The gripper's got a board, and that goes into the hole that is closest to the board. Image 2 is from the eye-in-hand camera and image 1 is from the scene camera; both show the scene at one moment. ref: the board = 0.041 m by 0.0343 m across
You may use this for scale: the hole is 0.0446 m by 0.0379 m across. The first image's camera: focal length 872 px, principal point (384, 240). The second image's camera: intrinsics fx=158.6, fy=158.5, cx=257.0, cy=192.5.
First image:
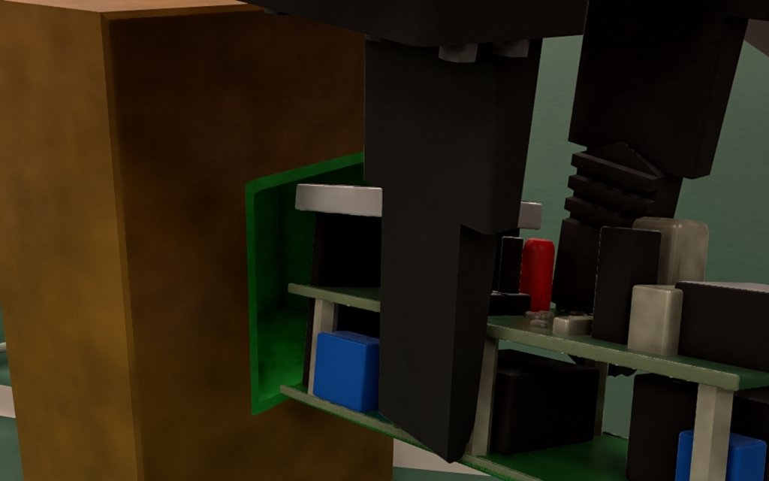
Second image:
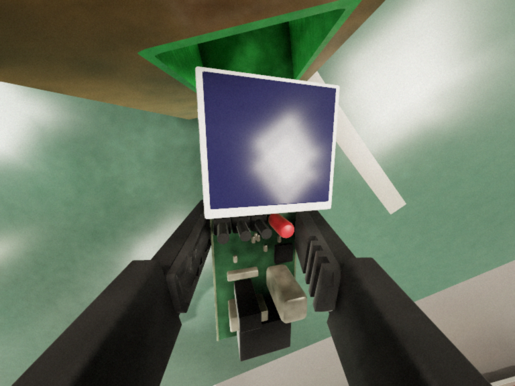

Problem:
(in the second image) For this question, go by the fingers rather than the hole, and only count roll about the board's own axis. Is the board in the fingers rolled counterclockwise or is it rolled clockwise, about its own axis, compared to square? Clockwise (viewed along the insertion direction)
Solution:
clockwise

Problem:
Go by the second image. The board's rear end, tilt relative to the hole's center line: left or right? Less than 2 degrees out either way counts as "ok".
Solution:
left

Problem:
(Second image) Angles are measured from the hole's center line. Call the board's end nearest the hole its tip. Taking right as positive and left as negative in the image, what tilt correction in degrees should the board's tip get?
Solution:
-10°

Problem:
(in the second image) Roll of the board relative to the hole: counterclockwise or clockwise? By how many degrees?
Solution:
clockwise, 15 degrees

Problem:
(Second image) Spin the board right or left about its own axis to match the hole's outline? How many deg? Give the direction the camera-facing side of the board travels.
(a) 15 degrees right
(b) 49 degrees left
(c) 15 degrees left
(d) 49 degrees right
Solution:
c

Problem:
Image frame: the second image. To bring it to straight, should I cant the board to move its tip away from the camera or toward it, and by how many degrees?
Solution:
Tip toward the camera, 12°

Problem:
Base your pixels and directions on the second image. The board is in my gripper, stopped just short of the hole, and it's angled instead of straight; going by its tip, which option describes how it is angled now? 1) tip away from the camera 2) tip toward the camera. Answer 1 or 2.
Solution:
1

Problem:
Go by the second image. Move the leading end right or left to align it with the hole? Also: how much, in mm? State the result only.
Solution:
right, 0.4 mm
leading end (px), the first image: (357, 289)
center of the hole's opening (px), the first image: (322, 275)
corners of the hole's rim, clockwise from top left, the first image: (253, 191), (382, 156), (377, 342), (259, 403)
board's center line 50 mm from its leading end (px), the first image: (551, 326)
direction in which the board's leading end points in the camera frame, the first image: [-0.64, -0.08, 0.76]
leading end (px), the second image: (255, 107)
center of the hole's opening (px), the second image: (250, 73)
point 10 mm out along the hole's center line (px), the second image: (256, 107)
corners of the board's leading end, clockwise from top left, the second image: (194, 63), (341, 84), (279, 125), (207, 120)
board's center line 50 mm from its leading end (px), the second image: (256, 243)
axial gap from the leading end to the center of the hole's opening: 10.0 mm
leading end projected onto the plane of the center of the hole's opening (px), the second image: (249, 73)
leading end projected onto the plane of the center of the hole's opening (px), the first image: (321, 276)

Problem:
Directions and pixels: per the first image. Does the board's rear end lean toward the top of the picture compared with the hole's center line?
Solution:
yes

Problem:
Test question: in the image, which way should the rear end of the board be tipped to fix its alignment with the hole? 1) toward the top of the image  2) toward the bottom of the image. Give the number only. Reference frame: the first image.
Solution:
2
